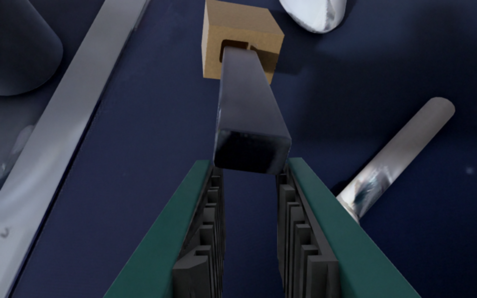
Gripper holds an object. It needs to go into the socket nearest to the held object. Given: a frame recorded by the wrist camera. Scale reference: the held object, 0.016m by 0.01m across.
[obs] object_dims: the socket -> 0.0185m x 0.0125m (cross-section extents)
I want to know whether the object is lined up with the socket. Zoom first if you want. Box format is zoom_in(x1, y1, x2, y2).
zoom_in(160, 0, 310, 150)
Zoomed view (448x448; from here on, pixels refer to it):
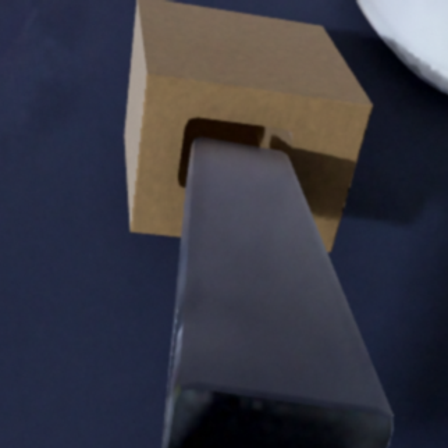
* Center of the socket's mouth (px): (234, 159)
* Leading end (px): (236, 174)
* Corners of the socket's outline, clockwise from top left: (186, 115), (295, 130), (279, 199), (176, 187)
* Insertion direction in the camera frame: [-0.12, -0.67, 0.73]
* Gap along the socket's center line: 5.2 mm
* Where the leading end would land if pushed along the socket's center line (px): (232, 160)

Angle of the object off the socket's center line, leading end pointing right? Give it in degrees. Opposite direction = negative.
+1.7

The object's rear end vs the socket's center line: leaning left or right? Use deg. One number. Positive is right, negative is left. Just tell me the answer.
-1.7

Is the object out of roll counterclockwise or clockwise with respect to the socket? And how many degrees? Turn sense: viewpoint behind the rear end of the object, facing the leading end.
0.6° clockwise

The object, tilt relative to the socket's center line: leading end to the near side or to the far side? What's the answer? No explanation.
Far side

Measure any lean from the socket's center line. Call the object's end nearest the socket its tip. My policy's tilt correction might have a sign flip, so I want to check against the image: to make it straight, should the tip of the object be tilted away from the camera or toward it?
The tip should be tilted toward the camera.
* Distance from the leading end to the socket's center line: 0.4 mm
